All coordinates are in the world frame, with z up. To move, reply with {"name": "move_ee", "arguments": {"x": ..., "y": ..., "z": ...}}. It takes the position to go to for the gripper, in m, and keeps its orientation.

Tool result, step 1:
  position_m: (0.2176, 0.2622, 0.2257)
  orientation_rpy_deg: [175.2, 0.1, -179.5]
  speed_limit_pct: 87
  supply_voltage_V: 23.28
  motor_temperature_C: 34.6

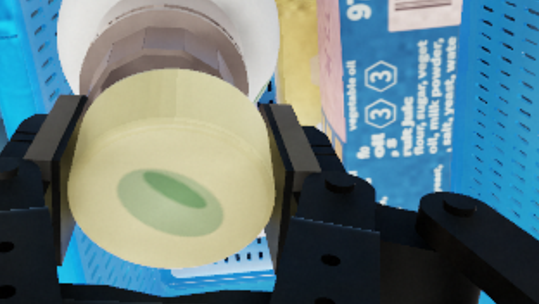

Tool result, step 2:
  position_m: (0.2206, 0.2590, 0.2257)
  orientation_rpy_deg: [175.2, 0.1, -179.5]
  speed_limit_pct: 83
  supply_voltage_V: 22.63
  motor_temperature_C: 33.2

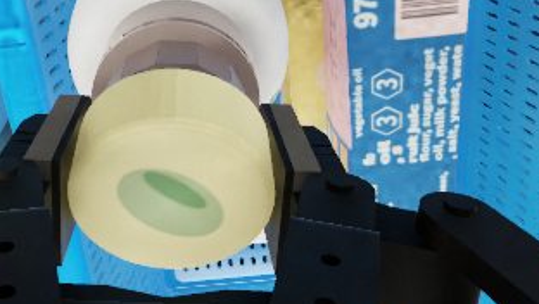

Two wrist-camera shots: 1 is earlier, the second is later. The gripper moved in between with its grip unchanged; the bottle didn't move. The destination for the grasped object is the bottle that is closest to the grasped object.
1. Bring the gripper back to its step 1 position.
{"name": "move_ee", "arguments": {"x": 0.2176, "y": 0.2622, "z": 0.2257}}
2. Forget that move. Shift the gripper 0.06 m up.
{"name": "move_ee", "arguments": {"x": 0.2206, "y": 0.2590, "z": 0.2857}}
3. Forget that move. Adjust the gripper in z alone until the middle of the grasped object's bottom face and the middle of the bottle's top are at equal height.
{"name": "move_ee", "arguments": {"x": 0.2206, "y": 0.2590, "z": 0.2167}}
